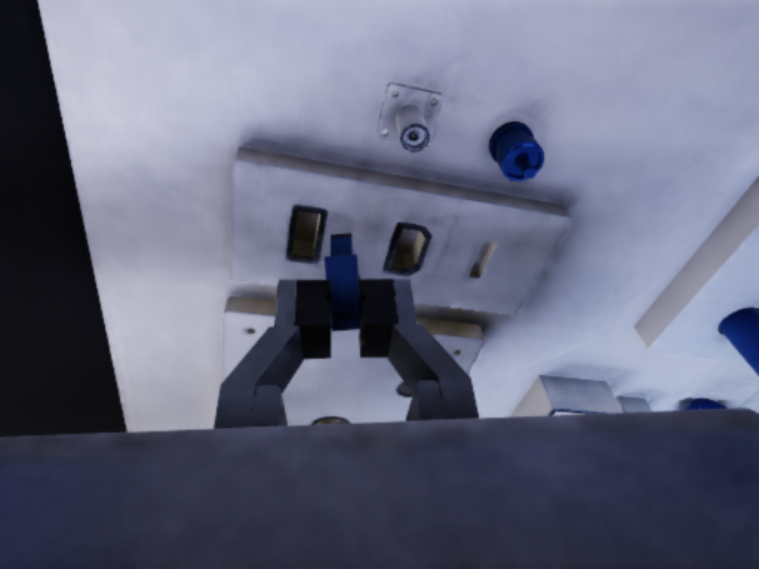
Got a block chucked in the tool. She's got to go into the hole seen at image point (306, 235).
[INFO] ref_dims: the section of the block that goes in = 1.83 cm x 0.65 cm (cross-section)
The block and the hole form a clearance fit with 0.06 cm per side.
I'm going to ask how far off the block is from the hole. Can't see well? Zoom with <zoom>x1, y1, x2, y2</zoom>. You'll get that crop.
<zoom>230, 150, 450, 370</zoom>
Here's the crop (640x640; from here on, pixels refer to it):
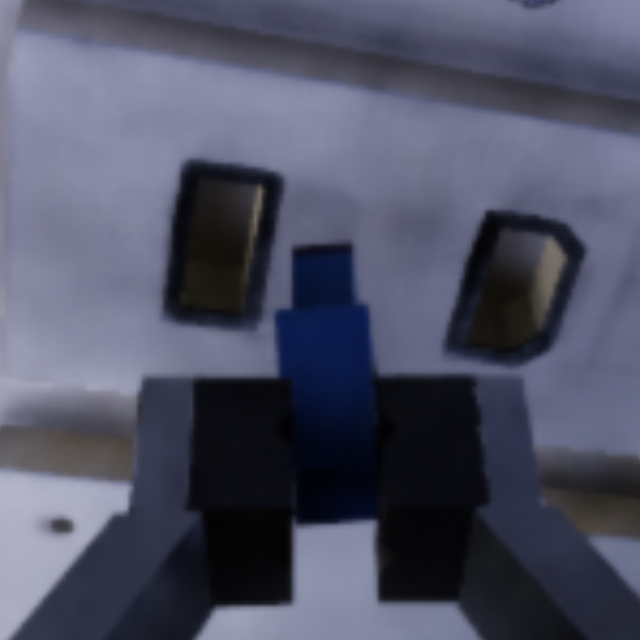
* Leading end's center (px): (331, 302)
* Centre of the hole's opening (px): (220, 249)
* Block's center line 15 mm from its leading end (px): (333, 407)
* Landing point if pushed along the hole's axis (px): (329, 234)
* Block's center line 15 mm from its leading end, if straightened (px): (333, 391)
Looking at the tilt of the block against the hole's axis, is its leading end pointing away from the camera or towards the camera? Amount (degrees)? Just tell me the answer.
9 deg towards
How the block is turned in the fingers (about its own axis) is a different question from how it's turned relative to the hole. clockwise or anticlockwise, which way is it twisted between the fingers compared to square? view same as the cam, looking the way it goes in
anticlockwise
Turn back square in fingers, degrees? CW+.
+7°
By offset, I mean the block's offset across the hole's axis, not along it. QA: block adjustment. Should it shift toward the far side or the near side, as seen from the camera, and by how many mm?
Far side, 3 mm
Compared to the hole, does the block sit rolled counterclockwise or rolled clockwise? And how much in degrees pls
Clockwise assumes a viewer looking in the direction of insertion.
16 deg counterclockwise
